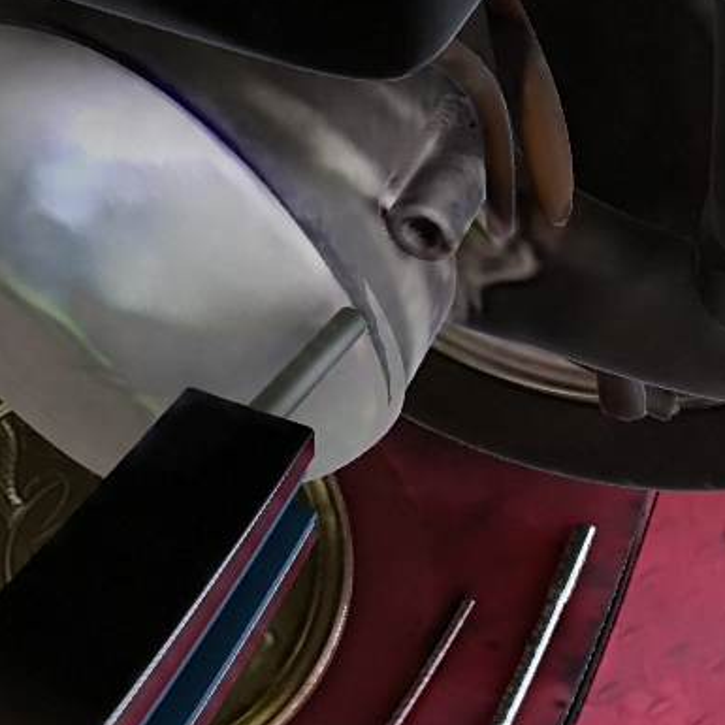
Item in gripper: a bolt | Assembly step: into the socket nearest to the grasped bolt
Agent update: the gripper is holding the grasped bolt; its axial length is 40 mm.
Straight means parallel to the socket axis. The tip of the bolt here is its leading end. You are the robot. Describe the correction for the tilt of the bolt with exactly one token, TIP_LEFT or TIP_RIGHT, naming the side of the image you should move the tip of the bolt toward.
TIP_LEFT

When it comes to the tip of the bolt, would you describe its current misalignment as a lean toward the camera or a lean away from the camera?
Away

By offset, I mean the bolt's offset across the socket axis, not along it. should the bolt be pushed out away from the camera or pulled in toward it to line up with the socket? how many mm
pulled in toward the camera, 4.4 mm

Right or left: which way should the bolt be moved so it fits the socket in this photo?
right

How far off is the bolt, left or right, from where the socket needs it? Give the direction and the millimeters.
1.6 mm left

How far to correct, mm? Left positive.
-1.6 mm
